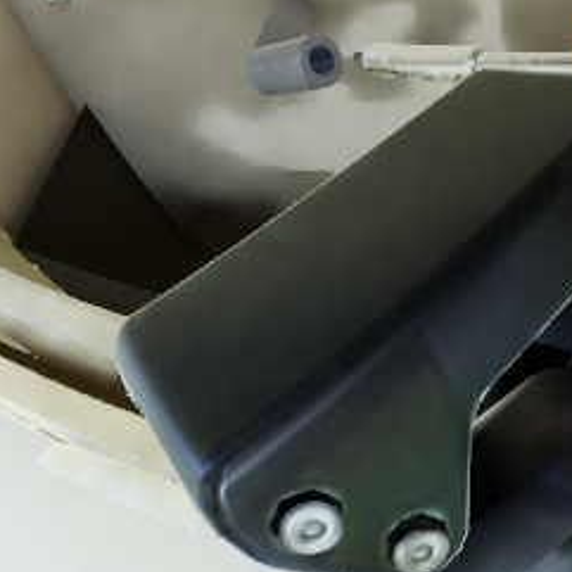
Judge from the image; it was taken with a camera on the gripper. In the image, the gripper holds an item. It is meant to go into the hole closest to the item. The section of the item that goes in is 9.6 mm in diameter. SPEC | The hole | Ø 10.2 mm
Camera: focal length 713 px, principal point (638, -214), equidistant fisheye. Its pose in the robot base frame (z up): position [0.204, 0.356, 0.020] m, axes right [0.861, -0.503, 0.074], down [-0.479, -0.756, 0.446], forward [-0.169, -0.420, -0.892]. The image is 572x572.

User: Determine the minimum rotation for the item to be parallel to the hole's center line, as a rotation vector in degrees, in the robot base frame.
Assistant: [0, 13, -1]

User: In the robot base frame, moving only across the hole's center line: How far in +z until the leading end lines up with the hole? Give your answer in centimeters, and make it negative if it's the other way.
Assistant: -0.15

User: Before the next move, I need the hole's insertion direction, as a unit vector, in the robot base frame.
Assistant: [-0.97, 0.00, -0.23]

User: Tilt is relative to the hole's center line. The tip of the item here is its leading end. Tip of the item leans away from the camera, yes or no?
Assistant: Yes

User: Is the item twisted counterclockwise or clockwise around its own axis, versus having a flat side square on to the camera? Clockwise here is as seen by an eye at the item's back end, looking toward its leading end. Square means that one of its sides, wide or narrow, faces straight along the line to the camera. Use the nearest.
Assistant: Counterclockwise

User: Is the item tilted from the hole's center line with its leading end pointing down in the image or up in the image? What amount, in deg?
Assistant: Up, 8°

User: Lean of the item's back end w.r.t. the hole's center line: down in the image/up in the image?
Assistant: Down

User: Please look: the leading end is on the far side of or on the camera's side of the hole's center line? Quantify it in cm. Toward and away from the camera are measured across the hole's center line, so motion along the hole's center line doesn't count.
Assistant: Camera's side, 0.12 cm

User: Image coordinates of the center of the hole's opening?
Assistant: (321, 60)

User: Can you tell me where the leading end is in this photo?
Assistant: (353, 58)

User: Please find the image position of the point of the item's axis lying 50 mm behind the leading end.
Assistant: (457, 64)

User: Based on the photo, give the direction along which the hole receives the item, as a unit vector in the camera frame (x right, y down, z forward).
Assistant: [-0.86, 0.36, 0.37]

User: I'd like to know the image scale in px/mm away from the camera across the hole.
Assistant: 2.4

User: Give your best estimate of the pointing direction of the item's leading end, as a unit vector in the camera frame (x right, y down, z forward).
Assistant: [-0.80, 0.24, 0.55]

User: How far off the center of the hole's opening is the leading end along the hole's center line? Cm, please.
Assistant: 1.74 cm

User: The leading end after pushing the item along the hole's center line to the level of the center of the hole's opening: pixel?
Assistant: (319, 64)

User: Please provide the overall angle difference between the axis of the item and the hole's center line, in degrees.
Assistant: 13°
